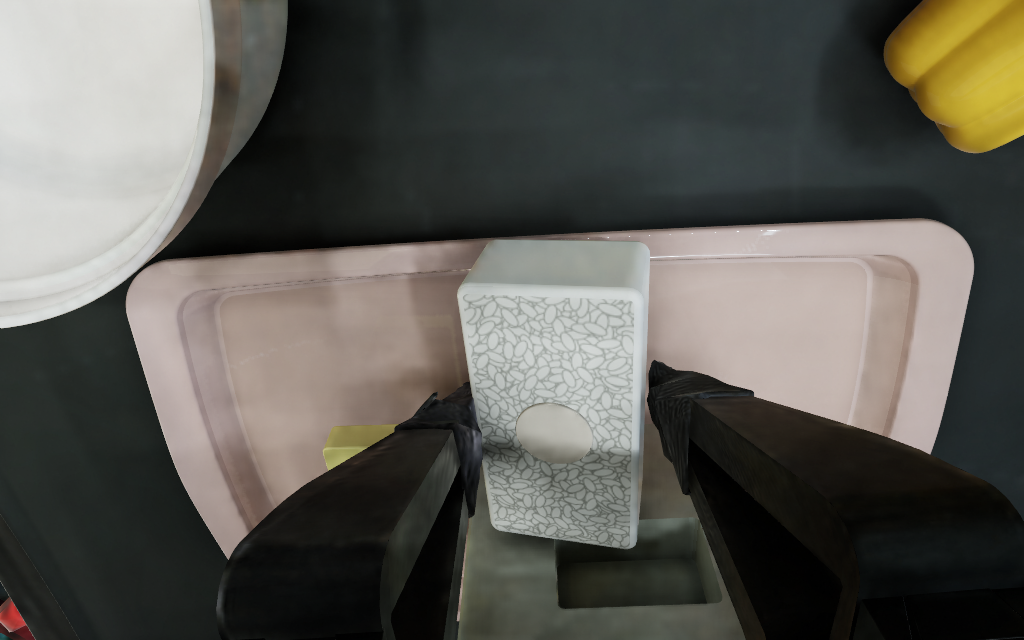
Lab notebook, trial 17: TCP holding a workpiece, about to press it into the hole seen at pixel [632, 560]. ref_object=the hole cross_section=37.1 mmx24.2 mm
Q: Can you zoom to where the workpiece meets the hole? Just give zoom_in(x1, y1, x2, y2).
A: zoom_in(270, 40, 870, 640)
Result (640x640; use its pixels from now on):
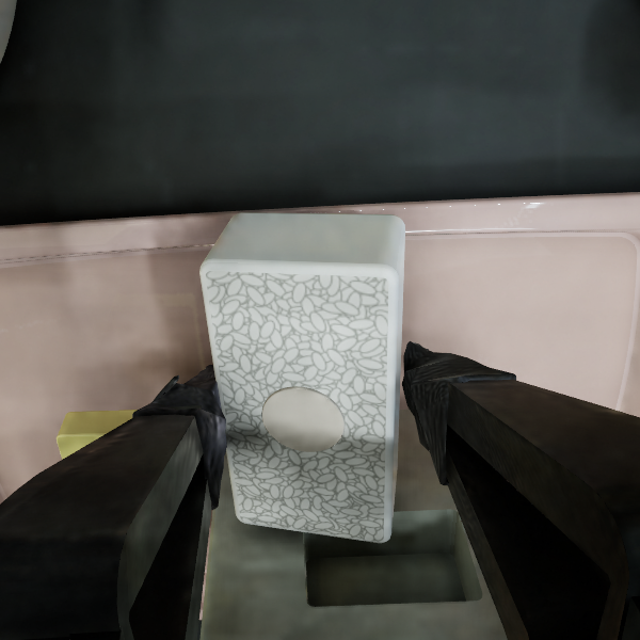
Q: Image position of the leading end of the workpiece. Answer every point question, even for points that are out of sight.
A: (319,498)
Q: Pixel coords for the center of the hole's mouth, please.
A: (386,554)
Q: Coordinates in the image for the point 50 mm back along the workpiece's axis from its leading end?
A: (308,328)
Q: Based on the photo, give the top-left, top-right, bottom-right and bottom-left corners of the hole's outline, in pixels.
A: (302,515), (457,508), (484,600), (306,607)
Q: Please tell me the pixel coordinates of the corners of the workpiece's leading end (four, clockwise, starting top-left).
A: (261,456), (396,471), (389,547), (238,526)
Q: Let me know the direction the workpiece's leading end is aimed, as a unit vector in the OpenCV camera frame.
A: [0.09, 0.85, 0.51]
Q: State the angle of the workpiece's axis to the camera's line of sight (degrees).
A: 42 deg
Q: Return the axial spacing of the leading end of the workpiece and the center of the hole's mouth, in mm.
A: 2.9 mm
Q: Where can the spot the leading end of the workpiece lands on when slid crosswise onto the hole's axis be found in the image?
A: (386,546)
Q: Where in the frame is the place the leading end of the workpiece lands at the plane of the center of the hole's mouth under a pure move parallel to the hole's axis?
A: (320,506)
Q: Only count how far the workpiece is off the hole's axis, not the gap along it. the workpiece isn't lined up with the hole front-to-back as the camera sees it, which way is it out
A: back, away from the camera
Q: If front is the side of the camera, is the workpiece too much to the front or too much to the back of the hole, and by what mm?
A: Too much to the back, 13.7 mm.
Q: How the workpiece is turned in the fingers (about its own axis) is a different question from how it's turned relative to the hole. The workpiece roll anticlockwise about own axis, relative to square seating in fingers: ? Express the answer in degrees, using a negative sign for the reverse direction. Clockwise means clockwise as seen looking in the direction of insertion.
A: -15
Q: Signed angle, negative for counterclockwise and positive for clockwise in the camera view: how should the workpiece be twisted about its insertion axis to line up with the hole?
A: -13°
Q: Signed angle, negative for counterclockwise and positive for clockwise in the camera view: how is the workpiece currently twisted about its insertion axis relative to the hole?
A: 13°
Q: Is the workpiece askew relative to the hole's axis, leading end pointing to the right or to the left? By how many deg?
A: 0 deg
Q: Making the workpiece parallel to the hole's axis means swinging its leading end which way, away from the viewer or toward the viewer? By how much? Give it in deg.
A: 0 deg
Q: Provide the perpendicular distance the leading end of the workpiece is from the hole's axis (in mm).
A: 20.4 mm
